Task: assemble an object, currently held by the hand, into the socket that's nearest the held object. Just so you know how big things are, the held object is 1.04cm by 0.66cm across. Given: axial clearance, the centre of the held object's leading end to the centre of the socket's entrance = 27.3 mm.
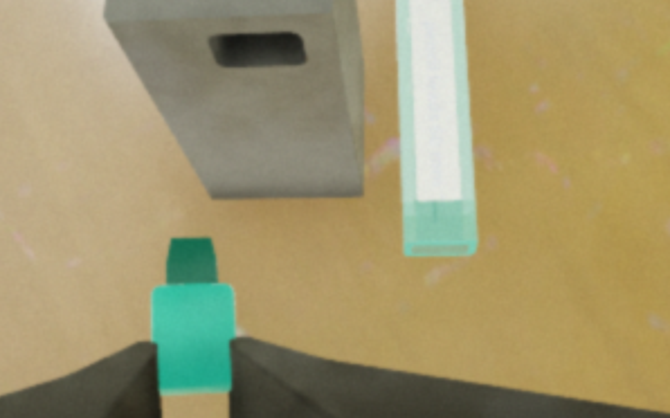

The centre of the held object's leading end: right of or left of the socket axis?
Left

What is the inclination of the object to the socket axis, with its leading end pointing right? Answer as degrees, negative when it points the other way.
-6

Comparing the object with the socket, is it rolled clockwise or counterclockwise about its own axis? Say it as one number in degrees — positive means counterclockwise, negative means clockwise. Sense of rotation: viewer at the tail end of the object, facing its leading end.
-13

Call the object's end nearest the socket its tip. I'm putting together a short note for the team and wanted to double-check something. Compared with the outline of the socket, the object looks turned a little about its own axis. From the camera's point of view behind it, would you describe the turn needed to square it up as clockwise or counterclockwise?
Counterclockwise

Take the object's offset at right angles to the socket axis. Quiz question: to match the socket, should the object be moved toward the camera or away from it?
Toward it

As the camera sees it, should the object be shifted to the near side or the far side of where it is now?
the near side
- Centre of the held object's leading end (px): [190, 240]
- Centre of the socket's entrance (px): [257, 50]
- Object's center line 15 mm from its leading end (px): [194, 354]
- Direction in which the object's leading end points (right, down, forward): [-0.07, -0.93, 0.37]
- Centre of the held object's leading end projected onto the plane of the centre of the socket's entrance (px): [204, 55]
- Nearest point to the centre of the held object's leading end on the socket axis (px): [248, 237]
